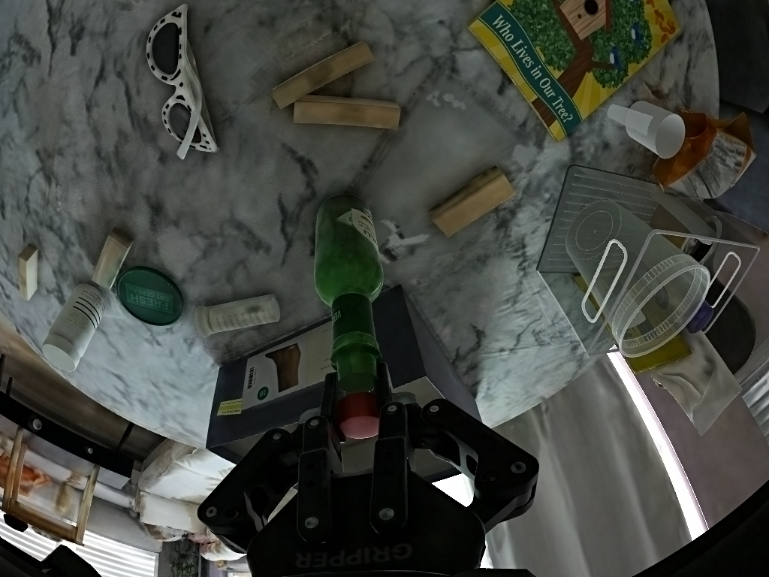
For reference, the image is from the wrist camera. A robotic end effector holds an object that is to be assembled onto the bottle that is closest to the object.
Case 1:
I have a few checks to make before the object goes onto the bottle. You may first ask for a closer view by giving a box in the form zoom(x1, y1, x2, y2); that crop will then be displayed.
zoom(310, 340, 410, 440)
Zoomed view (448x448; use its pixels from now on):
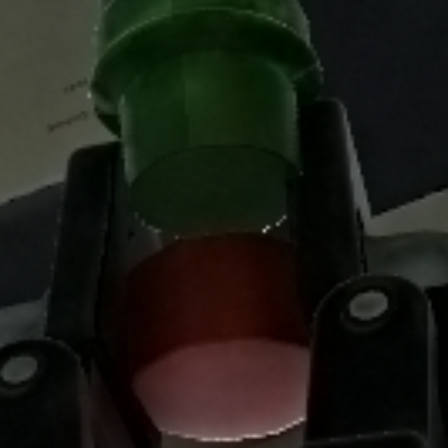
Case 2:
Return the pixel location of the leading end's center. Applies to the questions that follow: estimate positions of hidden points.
(224, 289)
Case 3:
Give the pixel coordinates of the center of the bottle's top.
(216, 195)
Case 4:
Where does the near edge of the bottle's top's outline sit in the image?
(211, 144)
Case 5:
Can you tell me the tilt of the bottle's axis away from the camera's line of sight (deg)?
57 degrees
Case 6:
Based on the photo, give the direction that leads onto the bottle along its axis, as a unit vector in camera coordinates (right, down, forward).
[-0.12, -0.65, 0.75]
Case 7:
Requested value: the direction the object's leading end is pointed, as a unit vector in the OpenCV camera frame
[-0.12, -0.59, 0.80]
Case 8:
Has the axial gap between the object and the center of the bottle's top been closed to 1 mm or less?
no
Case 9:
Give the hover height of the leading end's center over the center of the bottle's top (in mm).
6.6 mm
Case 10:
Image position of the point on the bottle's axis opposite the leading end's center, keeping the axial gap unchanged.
(221, 243)
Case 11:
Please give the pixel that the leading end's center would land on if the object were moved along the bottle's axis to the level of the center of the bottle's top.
(219, 242)
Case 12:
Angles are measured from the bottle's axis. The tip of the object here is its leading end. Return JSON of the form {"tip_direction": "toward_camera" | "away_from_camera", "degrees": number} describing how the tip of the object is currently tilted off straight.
{"tip_direction": "away_from_camera", "degrees": 5}
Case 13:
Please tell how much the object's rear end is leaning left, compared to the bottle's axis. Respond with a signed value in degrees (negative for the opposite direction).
1
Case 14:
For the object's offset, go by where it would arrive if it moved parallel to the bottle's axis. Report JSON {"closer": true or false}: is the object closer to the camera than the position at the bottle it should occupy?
{"closer": false}
